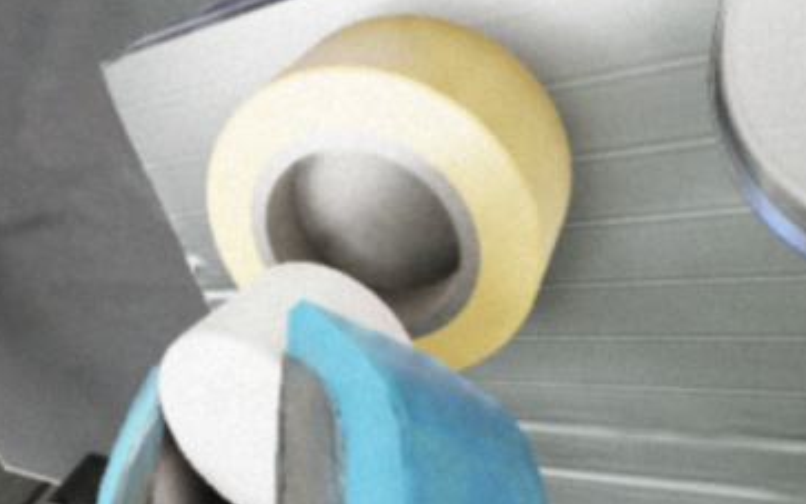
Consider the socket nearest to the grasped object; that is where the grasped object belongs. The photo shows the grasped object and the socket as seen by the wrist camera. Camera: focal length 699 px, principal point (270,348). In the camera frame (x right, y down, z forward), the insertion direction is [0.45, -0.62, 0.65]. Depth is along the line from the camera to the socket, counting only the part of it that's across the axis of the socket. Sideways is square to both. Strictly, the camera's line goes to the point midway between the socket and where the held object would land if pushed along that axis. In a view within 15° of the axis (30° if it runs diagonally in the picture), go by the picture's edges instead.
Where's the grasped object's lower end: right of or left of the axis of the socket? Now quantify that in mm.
right, 7.3 mm

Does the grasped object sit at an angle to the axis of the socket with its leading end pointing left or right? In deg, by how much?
right, 11°

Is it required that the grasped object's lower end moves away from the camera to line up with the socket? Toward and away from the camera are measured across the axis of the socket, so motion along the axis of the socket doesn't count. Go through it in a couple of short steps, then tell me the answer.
Leading end at (324,360), socket at (357,245)
Gap along the axis ≈ 26.1 mm
Pushed straight in, it lands at (374,283)
Its miss has a component of 22.5 px away from the camera
Scale that way ≈ 3.72 px/mm
Offset = 22.5 / 3.72 = 6.0 mm
=> no
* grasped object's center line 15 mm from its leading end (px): (279,402)
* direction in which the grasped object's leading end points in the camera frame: [0.58, -0.48, 0.66]
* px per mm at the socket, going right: 4.8
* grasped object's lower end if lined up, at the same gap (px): (304,320)
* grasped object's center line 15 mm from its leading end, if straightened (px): (290,414)
